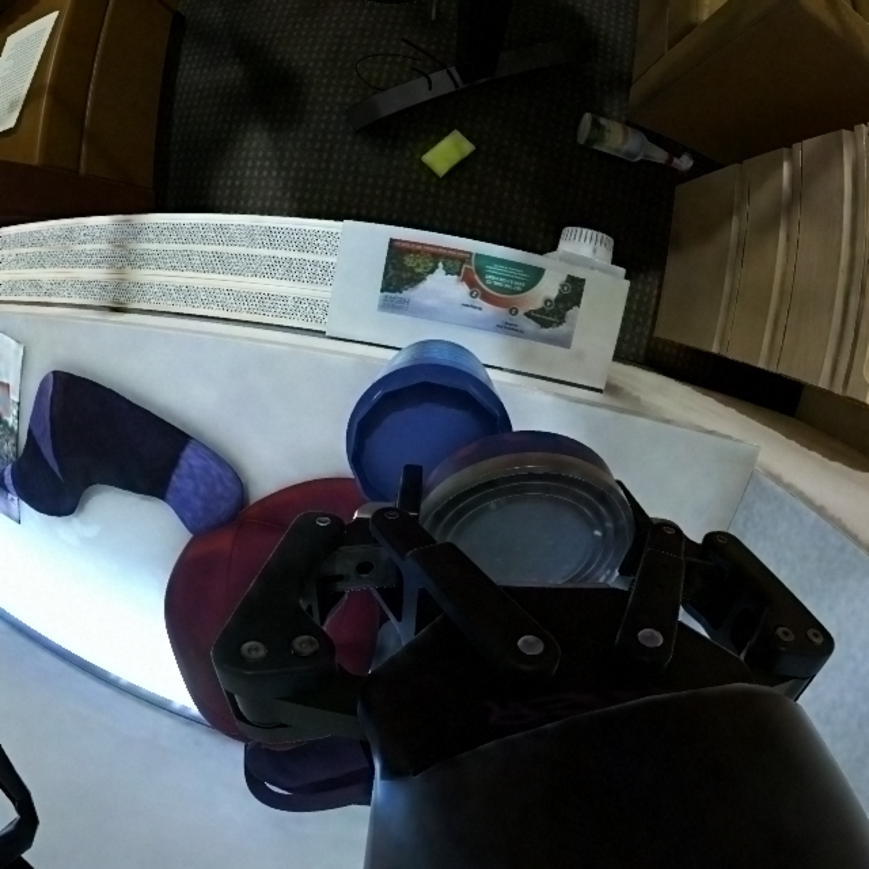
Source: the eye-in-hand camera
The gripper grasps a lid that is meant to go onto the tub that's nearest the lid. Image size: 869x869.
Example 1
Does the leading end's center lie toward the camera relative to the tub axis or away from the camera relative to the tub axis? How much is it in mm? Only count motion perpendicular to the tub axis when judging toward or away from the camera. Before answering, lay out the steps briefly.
Leading end at (518, 517), tub at (427, 458)
Gap along the axis ≈ 28.4 mm
Pushed straight on, it lands at (508, 483)
Its miss has a component of 35.4 px away from the camera
Scale that way ≈ 2.23 px/mm
Offset = 35.4 / 2.23 = 15.9 mm
Answer: 15.9 mm away
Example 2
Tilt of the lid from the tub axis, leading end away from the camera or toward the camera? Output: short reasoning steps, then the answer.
If it were straight, the lid would be seen about 32° from end-on
It's seen about 44° from end-on
Its tail end leans 44 - 32 = 12° away from the camera, so its leading end points toward the camera
Answer: toward
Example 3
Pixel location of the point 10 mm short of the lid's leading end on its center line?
(521, 537)
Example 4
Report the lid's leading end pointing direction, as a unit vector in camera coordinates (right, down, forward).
[0.05, -0.53, 0.85]
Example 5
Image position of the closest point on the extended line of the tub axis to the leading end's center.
(424, 489)
